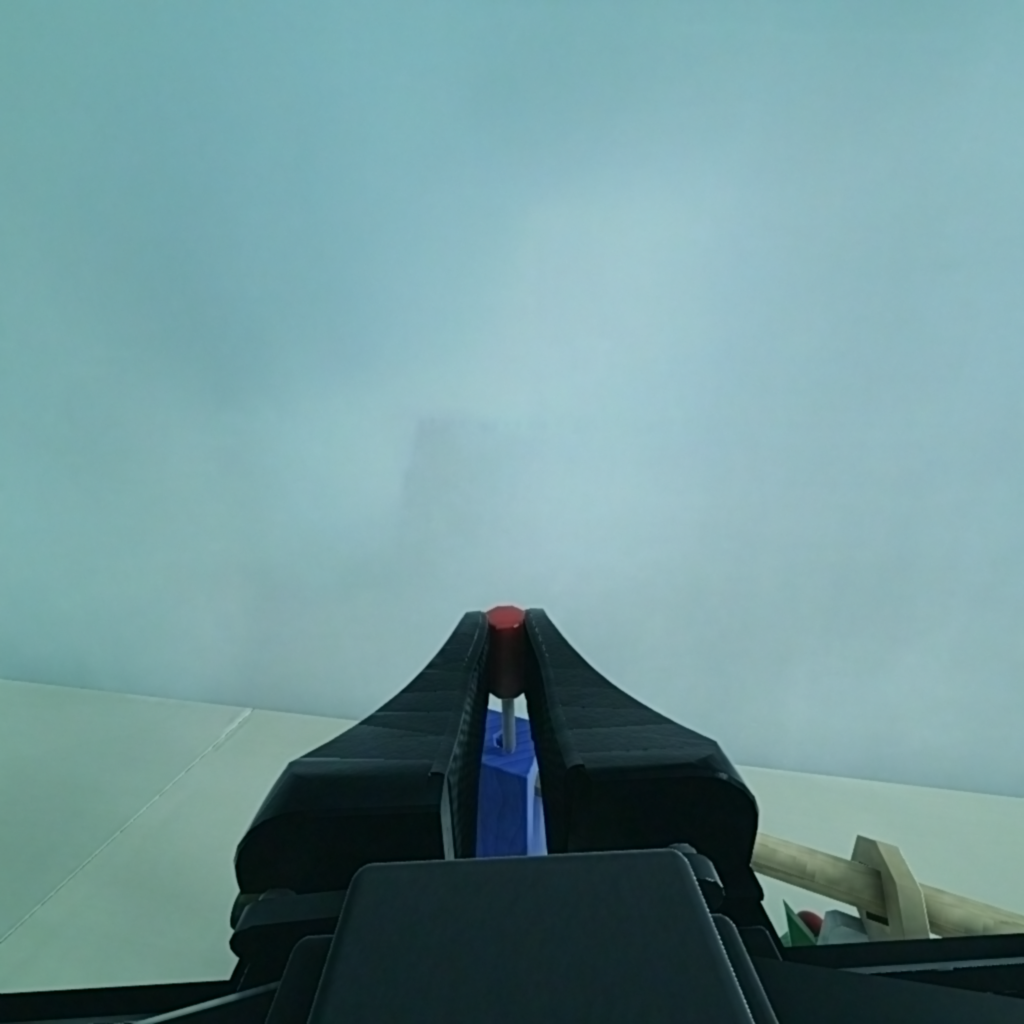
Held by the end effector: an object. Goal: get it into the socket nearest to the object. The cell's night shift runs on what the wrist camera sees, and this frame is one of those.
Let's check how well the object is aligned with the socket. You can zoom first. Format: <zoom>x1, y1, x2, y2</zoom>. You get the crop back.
<zoom>430, 670, 570, 810</zoom>
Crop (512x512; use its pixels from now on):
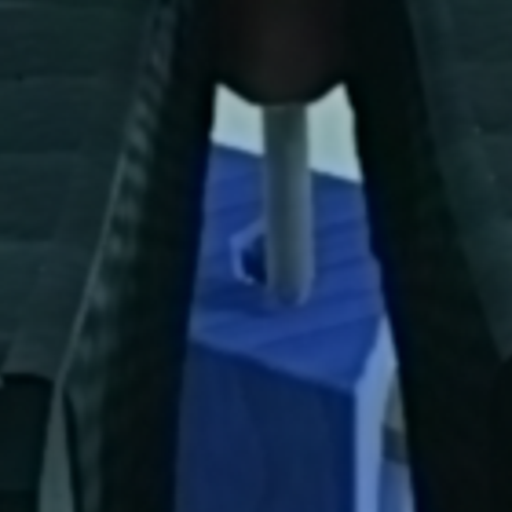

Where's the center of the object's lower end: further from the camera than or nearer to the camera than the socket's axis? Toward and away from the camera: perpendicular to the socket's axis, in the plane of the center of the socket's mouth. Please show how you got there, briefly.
Leading end at (290, 299), socket at (272, 250)
Gap along the axis ≈ 1.2 mm
Pushed straight in, it lands at (290, 311)
Its miss has a component of 60.6 px nearer to the camera
Scale that way ≈ 9.3 px/mm
Offset = 60.6 / 9.3 = 6.5 mm
Answer: Nearer

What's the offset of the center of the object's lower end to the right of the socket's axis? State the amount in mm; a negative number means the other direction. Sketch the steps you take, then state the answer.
Leading end at (290, 299), socket at (272, 250)
Gap along the axis ≈ 1.2 mm
Pushed straight in, it lands at (290, 311)
Its miss has a component of 17.4 px to the right
Scale that way ≈ 11.19 px/mm
Offset = 17.4 / 11.19 = 1.6 mm
Answer: 1.6
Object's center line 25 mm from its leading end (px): (282, 49)
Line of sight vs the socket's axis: 45 deg
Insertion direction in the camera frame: [0.01, 0.97, 0.25]
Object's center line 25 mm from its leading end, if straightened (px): (285, 52)
